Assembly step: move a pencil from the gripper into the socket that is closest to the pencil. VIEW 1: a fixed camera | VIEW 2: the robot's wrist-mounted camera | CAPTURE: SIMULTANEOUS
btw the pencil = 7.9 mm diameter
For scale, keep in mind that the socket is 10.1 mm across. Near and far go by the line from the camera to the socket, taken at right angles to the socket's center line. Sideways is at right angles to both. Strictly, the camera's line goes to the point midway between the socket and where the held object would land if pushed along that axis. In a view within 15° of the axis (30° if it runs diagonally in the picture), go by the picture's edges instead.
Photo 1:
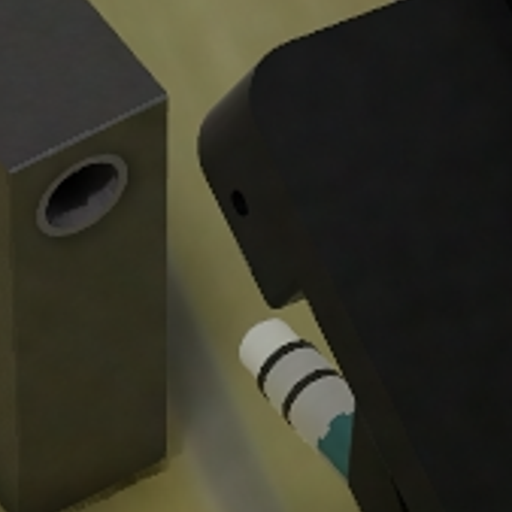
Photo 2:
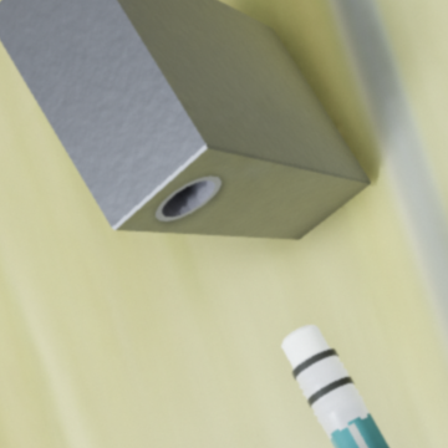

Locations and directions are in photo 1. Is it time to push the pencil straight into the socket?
Not yet. Tilt the pencil's tail end 4.6° away from the viewer, pivoting on its leading end. Move the pencil 5.3 mm to the left. Then push it straight in.
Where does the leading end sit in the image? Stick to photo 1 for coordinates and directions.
(260, 338)
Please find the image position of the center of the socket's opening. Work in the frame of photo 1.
(82, 195)
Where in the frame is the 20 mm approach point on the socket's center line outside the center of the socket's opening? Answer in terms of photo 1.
(175, 309)
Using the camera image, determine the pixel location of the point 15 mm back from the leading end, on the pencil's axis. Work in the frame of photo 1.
(335, 422)
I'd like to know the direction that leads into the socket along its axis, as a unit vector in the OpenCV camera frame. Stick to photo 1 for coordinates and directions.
[-0.51, -0.64, 0.58]
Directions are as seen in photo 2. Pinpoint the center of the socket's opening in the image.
(188, 199)
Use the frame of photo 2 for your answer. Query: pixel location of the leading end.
(297, 333)
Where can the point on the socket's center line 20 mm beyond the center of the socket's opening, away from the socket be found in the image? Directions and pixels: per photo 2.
(249, 299)
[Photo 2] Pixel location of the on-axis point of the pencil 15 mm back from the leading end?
(343, 414)
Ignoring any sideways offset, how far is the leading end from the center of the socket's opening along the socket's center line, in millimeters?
29.9 mm
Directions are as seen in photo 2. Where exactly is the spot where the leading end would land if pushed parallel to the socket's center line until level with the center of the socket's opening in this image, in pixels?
(203, 180)
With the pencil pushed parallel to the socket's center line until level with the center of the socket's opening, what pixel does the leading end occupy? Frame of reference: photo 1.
(118, 167)
